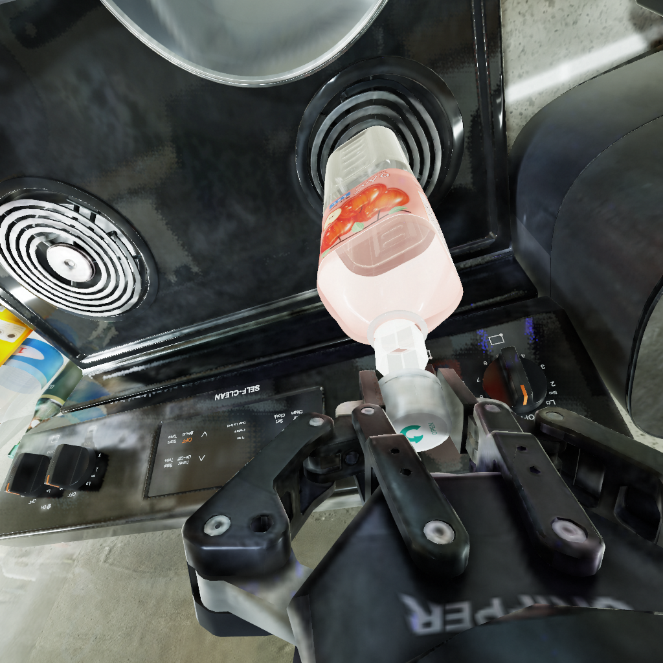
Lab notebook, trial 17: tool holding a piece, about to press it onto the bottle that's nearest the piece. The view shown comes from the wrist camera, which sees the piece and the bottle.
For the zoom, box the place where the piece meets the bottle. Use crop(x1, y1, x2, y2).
crop(350, 300, 490, 440)
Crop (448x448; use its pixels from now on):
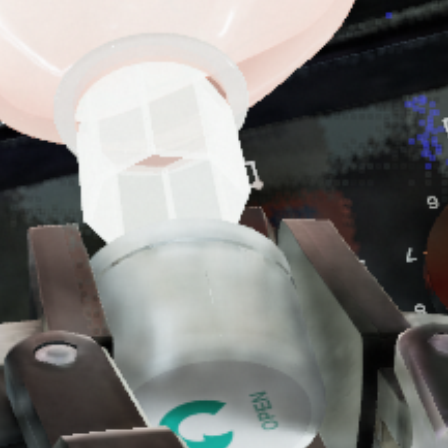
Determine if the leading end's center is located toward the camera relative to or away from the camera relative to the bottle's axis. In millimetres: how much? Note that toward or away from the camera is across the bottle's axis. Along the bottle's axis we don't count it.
toward, 0.3 mm
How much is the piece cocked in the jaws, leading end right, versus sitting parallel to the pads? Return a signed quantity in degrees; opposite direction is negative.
0
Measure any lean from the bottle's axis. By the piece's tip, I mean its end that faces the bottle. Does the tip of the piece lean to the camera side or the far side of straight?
It leans to the far side, by 4°.
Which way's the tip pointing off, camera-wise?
Away from the camera.
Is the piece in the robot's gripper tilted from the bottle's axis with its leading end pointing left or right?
left
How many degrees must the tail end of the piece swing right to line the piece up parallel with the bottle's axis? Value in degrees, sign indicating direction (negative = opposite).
-3
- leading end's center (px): (181, 291)
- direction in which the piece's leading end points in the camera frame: [-0.01, -0.62, 0.78]
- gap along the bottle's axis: 17.0 mm
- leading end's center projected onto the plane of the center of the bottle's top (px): (167, 205)
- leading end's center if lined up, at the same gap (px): (179, 292)
